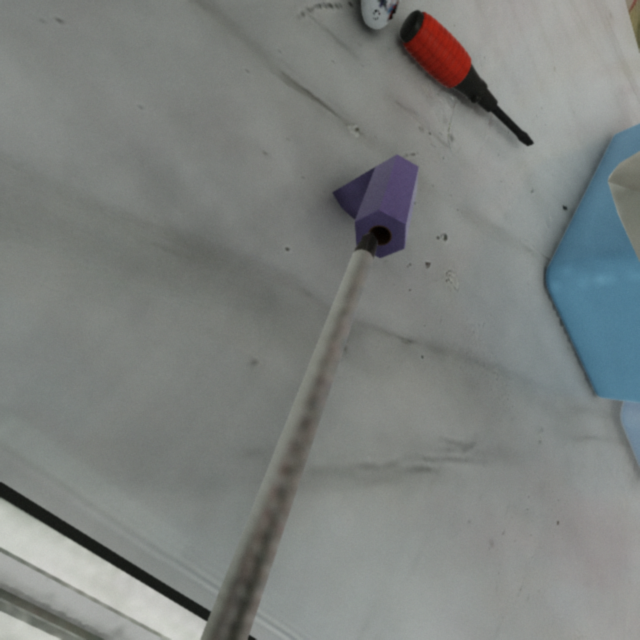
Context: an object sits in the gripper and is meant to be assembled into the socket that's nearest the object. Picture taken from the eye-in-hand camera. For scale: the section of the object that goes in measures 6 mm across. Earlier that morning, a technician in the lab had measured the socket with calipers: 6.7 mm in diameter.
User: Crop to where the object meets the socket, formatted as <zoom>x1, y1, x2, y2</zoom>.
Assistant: <zoom>320, 180, 430, 290</zoom>
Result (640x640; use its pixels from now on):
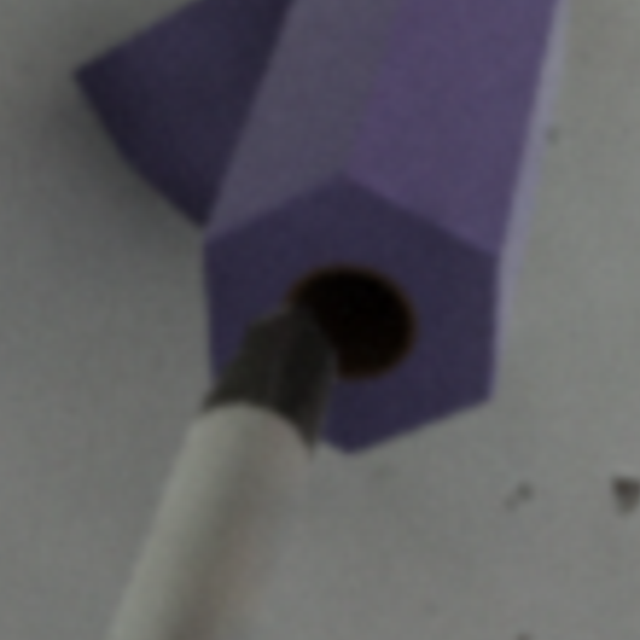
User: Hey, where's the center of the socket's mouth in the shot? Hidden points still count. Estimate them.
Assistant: (348, 324)
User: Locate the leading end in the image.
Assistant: (300, 311)
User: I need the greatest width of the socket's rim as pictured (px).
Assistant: 124 px
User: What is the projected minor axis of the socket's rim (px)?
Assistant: 103 px
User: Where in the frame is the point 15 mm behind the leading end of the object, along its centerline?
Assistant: (233, 495)
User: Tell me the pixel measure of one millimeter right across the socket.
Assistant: 18.7
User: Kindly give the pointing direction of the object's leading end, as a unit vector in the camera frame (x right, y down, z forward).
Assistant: [0.30, -0.72, 0.62]
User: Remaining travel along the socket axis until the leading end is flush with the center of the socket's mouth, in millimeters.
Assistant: 4.5 mm
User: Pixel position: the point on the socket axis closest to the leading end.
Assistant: (333, 375)
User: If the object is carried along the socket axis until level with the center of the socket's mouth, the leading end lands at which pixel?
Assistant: (316, 260)
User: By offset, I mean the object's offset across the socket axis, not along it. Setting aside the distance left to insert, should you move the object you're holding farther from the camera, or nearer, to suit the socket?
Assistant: Farther
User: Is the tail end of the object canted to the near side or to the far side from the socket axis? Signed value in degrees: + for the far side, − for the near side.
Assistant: -0.4
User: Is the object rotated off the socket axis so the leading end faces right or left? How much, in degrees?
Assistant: right, 1.4 degrees
